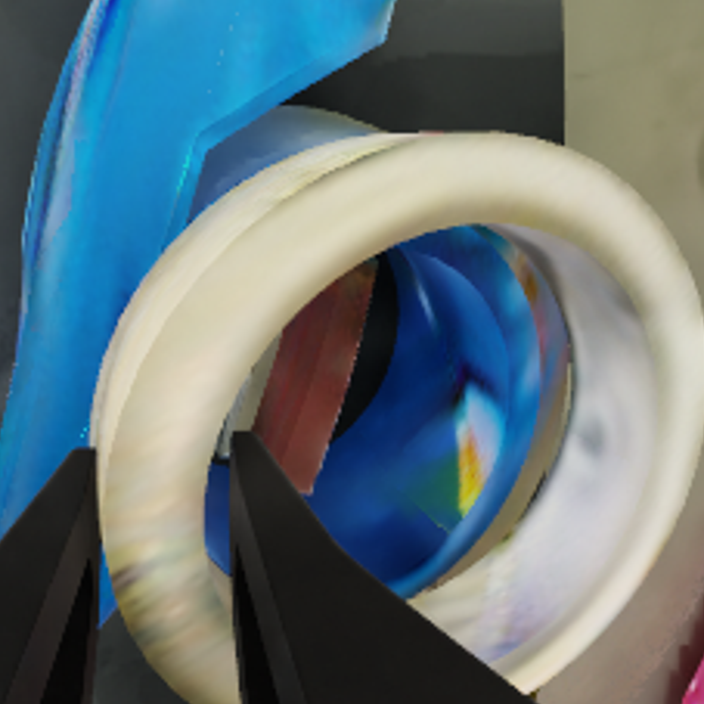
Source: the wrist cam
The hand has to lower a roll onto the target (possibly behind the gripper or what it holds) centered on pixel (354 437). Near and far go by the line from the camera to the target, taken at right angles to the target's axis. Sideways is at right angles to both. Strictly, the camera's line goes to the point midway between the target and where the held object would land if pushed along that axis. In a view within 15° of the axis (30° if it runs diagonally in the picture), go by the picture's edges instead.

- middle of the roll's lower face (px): (393, 425)
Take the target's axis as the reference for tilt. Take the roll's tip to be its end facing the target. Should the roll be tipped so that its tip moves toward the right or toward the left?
Its tip should move toward the right.
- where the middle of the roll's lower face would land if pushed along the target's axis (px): (356, 391)
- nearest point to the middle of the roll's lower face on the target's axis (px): (390, 475)
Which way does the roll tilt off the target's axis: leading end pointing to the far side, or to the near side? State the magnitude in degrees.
far side, 1 degree
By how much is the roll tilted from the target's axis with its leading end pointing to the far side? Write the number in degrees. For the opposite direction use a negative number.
1
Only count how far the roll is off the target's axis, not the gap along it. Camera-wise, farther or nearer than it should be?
Nearer
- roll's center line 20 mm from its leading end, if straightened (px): (450, 476)
